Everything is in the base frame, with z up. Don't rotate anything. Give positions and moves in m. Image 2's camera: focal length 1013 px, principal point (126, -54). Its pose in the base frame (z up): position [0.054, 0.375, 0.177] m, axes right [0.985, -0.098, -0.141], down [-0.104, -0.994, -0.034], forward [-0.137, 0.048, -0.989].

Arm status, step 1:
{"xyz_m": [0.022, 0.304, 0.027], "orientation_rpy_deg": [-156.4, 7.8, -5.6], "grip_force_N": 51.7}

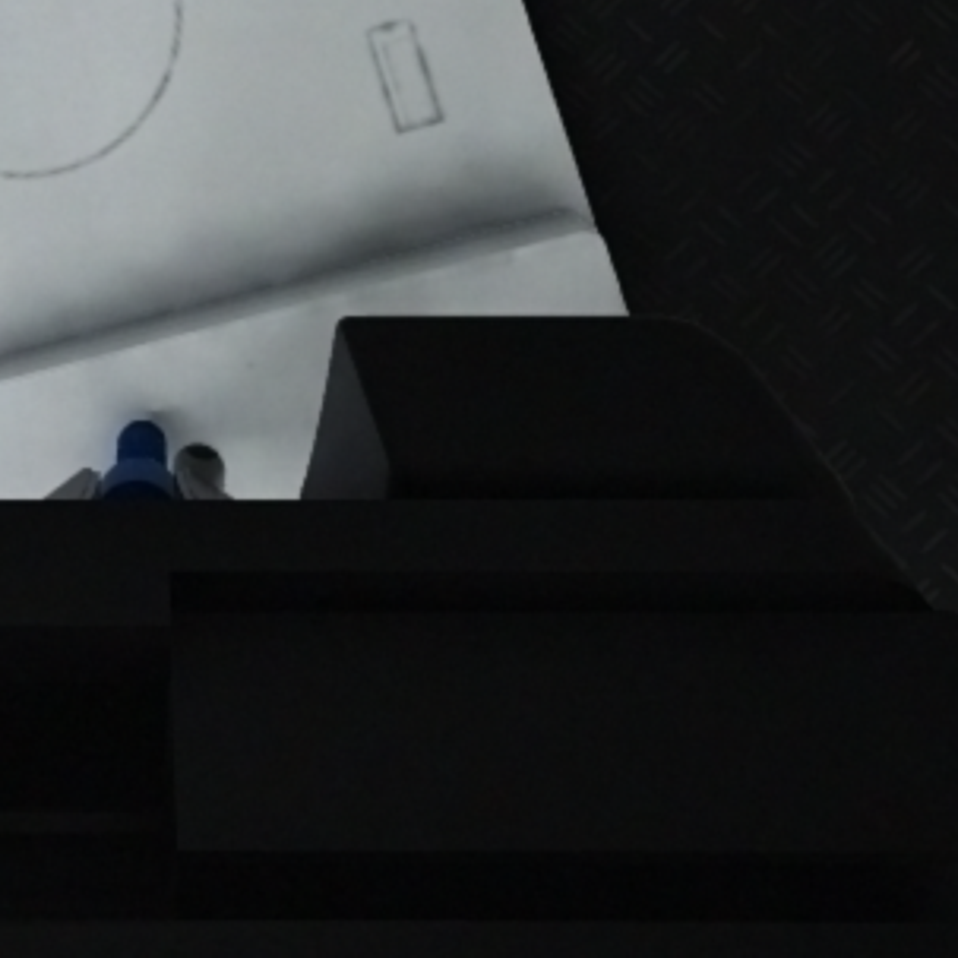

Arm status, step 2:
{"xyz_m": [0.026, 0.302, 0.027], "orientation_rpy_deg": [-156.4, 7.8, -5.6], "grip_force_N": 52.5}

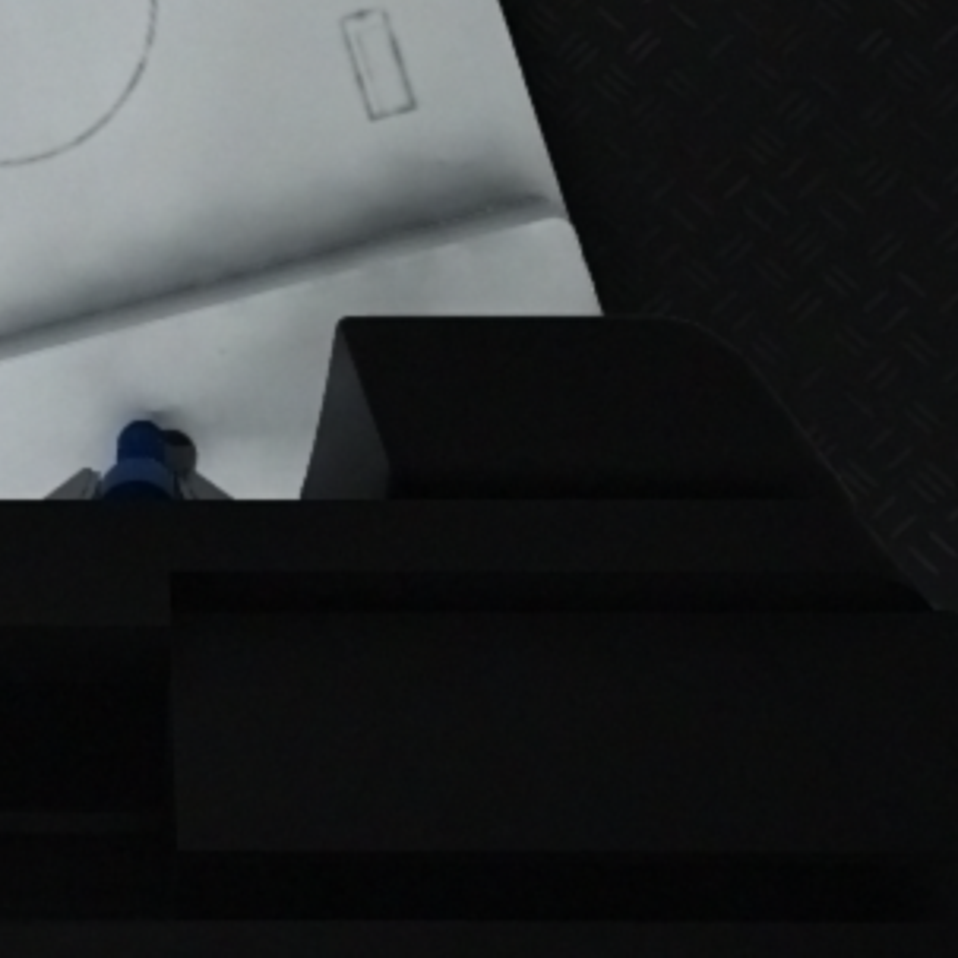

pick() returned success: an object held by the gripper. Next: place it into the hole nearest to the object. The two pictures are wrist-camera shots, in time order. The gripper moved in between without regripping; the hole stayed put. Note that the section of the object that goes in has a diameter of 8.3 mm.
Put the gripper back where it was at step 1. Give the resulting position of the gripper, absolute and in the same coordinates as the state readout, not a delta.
[0.022, 0.304, 0.027]
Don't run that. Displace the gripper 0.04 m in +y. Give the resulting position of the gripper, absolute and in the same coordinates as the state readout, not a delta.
[0.026, 0.342, 0.027]
